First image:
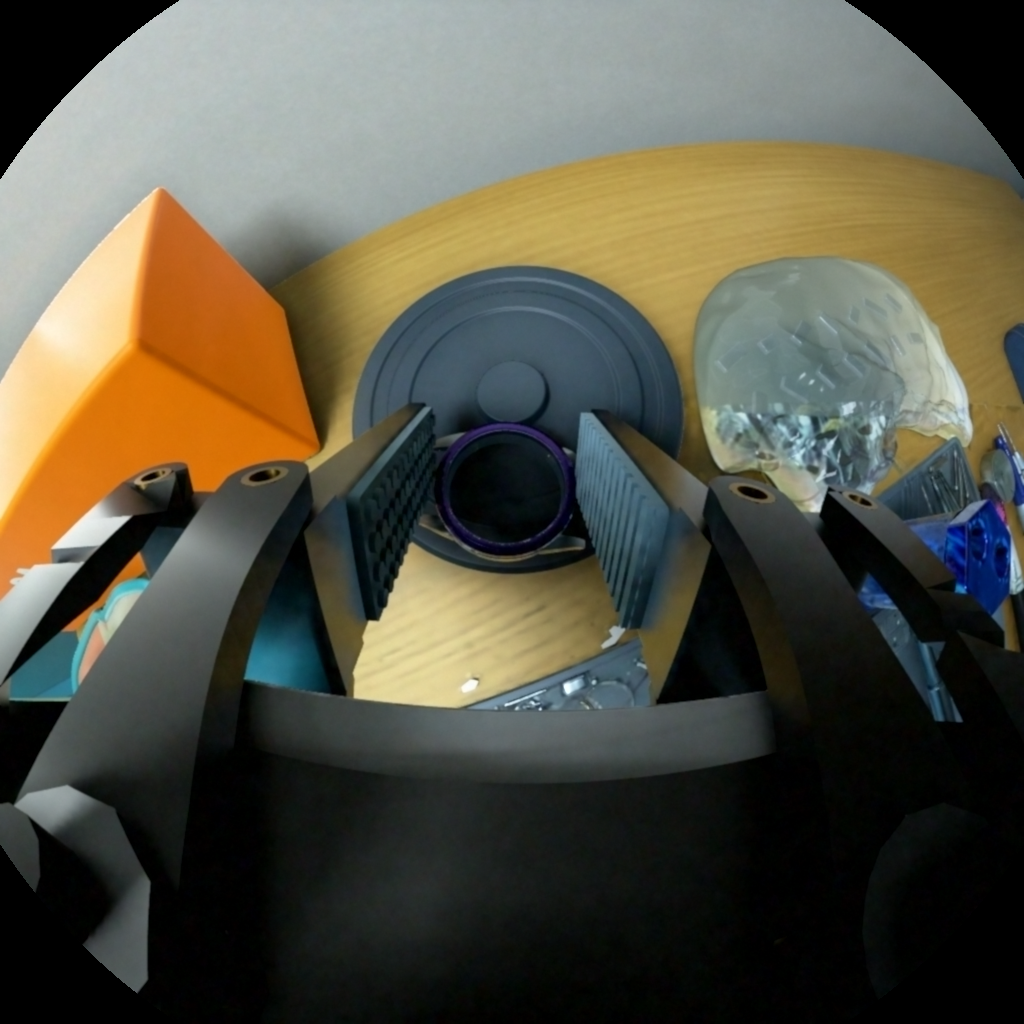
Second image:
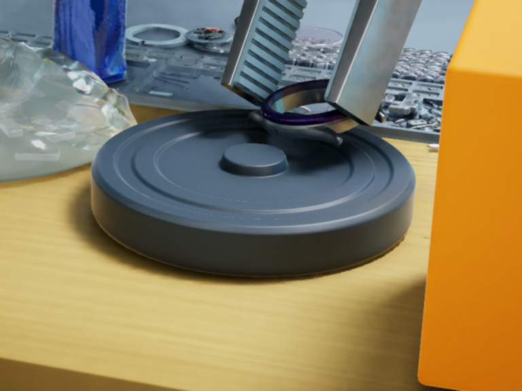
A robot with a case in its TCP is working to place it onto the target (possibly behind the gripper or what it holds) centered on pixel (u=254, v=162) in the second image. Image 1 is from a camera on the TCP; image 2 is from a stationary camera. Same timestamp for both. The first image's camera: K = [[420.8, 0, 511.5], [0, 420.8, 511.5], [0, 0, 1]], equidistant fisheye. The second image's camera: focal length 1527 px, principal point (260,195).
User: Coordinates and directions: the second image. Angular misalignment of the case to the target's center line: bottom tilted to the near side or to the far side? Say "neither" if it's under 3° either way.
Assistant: neither
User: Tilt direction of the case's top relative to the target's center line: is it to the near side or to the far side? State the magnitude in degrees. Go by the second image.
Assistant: 2° to the near side
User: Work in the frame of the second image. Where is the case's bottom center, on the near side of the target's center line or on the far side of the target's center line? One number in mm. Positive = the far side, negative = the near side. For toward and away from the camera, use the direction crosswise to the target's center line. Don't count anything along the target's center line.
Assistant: +26.7
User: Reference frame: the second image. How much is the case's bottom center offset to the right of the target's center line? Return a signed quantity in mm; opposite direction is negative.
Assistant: +21.5
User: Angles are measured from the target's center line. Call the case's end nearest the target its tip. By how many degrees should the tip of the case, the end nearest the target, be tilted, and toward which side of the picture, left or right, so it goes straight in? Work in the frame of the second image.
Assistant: 10° to the left
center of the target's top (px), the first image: (511,394)
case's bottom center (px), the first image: (505,495)
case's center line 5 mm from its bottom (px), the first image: (505,489)
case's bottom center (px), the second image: (316,121)
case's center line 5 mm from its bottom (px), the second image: (314,109)
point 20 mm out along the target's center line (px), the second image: (256,108)
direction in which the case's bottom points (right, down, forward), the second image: [0.14, 0.90, 0.41]
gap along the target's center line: 6.3 mm
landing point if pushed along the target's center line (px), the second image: (315,138)
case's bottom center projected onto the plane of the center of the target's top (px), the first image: (507,498)
